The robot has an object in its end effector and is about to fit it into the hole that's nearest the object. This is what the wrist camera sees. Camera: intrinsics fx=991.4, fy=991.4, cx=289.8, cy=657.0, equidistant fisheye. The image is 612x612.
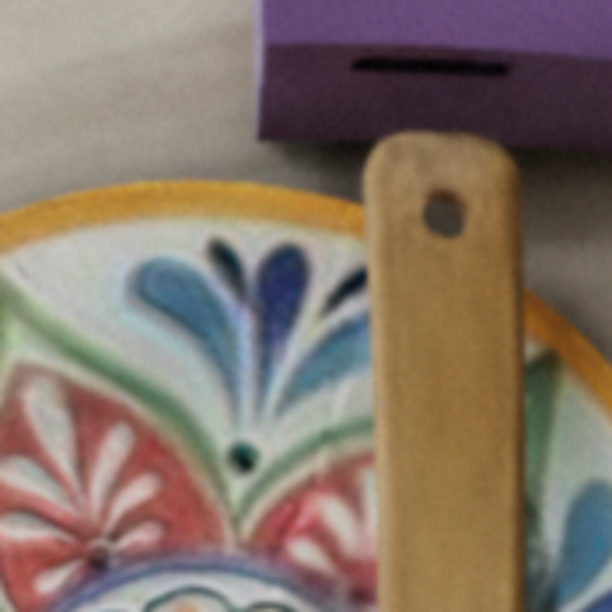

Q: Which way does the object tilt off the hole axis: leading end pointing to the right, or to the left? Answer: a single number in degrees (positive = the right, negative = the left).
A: 0.6
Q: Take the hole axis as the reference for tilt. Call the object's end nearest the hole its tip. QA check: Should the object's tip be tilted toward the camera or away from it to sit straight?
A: The tip should be tilted 8.4° toward the camera.
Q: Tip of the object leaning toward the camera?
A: No
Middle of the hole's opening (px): (433, 66)
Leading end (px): (439, 139)
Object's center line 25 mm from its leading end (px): (444, 273)
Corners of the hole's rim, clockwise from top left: (355, 57), (517, 64), (506, 77), (350, 71)
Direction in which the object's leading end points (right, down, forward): [0.00, -0.99, -0.10]
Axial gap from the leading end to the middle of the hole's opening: 14.9 mm
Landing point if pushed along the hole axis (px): (435, 61)
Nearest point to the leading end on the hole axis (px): (437, 143)
